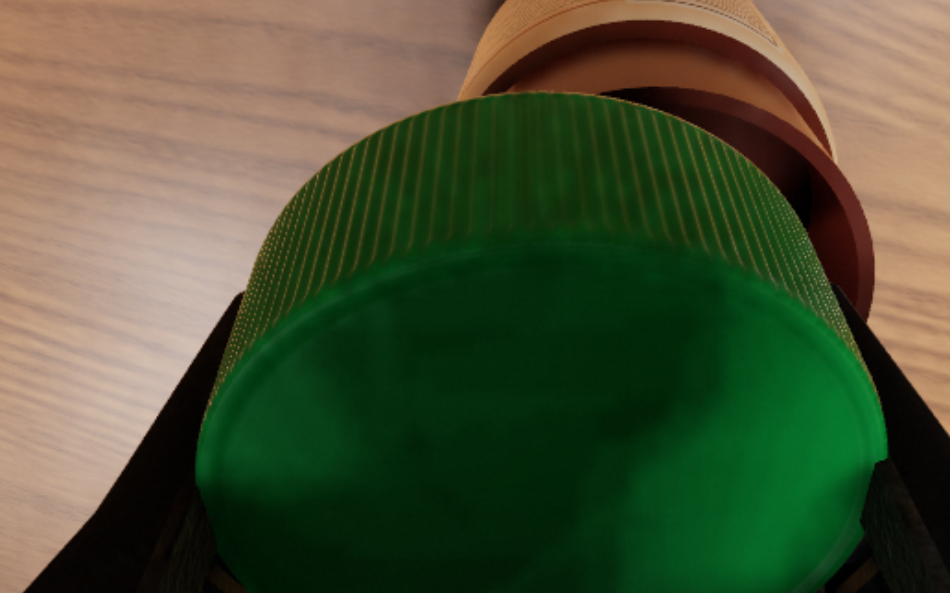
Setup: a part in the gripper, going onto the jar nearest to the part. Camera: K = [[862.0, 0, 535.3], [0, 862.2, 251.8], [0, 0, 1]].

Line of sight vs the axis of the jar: 32°
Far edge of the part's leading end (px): (546, 523)
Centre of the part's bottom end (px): (536, 347)
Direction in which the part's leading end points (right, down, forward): [-0.03, -0.59, 0.81]
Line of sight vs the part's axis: 42°
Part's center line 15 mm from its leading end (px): (541, 443)
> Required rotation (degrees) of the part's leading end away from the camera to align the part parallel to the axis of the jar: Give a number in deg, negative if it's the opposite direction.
7
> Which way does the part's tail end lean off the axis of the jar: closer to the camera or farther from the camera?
Farther
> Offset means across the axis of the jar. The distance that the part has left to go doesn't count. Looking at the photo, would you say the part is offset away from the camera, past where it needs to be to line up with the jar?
No
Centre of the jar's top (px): (645, 301)
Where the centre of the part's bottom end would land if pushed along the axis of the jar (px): (540, 295)
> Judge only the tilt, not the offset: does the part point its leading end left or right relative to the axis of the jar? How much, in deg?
4° left
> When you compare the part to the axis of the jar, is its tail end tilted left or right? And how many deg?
4° right
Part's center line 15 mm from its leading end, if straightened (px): (529, 430)
